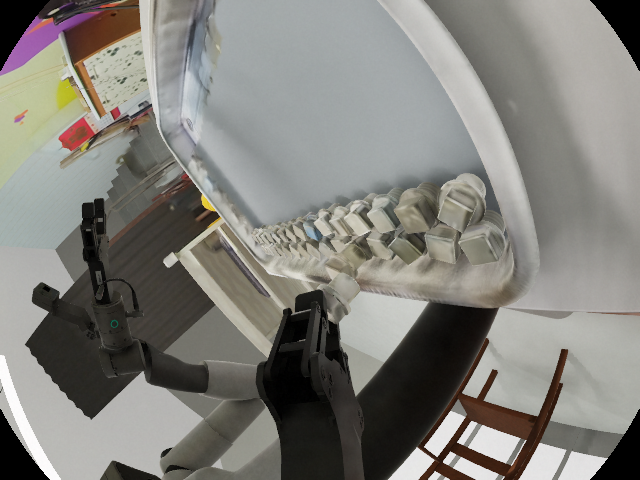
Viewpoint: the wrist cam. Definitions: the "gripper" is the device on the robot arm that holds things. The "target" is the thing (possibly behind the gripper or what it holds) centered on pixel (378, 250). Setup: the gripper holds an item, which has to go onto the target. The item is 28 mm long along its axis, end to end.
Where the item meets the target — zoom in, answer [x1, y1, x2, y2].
[320, 220, 430, 330]
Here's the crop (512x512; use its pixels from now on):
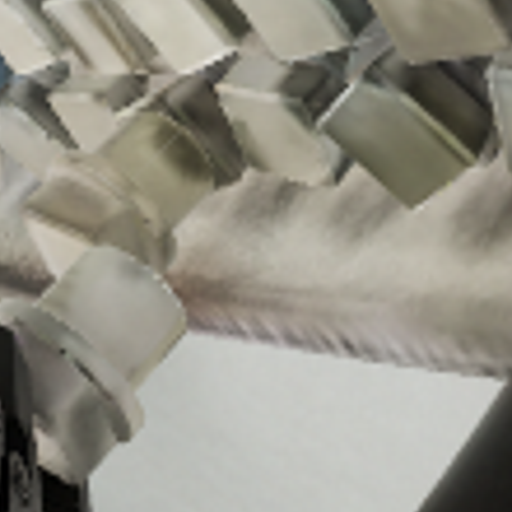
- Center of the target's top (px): (271,141)
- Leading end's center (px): (138,288)
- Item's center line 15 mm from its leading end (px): (73,361)
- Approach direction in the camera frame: [0.68, -0.61, 0.40]
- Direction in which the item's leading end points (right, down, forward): [0.66, -0.63, 0.41]
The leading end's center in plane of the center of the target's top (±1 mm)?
No
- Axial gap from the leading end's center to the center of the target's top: 31.9 mm
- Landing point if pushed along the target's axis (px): (263,151)
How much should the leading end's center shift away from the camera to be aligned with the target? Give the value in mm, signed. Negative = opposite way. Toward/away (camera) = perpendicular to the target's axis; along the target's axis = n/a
-3.9
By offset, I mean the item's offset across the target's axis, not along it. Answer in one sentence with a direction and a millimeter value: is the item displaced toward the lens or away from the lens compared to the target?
It is displaced 3.9 mm away from the lens.
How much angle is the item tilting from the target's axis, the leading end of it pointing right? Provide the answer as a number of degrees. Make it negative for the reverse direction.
-2
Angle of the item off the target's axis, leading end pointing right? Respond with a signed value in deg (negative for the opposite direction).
-2
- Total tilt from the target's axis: 2°
